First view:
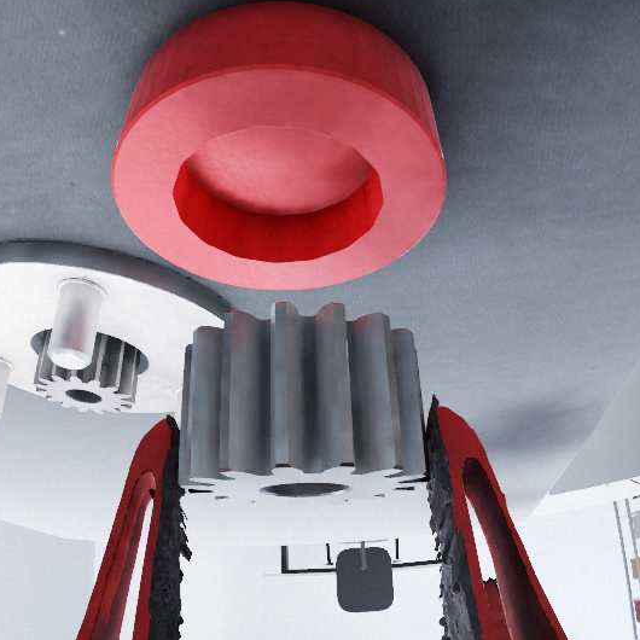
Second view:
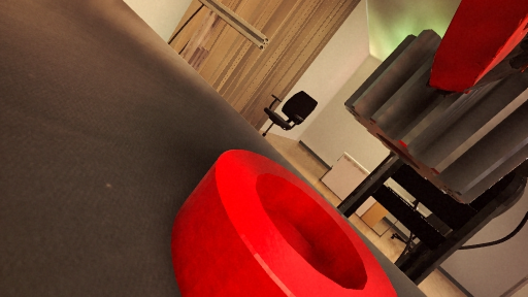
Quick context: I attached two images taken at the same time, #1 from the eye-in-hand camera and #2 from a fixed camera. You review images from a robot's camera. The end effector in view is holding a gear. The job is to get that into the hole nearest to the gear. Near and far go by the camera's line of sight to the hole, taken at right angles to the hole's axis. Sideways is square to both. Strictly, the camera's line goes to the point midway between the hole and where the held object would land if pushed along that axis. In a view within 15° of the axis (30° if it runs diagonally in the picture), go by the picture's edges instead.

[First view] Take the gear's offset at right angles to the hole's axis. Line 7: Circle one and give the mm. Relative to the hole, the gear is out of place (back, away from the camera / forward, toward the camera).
Back, away from the camera, 1.9 mm
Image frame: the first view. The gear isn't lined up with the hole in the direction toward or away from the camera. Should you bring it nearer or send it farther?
Nearer
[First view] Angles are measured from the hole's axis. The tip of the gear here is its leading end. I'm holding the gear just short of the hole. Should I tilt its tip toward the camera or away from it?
Away from the camera.
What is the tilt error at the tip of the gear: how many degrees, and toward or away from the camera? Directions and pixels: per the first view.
2° toward the camera
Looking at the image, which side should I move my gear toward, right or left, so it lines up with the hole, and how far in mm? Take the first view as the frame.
Left, 4.9 mm
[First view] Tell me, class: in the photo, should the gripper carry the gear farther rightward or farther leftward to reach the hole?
It should carry it farther leftward.
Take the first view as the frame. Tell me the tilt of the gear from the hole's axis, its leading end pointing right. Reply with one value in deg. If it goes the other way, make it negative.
-1
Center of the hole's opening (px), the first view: (277, 203)
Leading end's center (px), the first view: (301, 353)
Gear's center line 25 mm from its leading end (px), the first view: (305, 488)
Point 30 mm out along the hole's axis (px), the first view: (274, 328)
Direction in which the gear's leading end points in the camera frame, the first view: [-0.06, -0.84, 0.53]
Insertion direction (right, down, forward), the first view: [-0.05, -0.82, 0.57]
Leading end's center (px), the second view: (396, 150)
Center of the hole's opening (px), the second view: (310, 221)
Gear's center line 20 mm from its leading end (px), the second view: (452, 99)
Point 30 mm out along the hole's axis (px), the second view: (377, 153)
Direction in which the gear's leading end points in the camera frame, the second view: [-0.64, 0.72, 0.26]
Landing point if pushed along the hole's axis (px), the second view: (320, 226)
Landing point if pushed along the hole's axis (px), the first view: (300, 209)
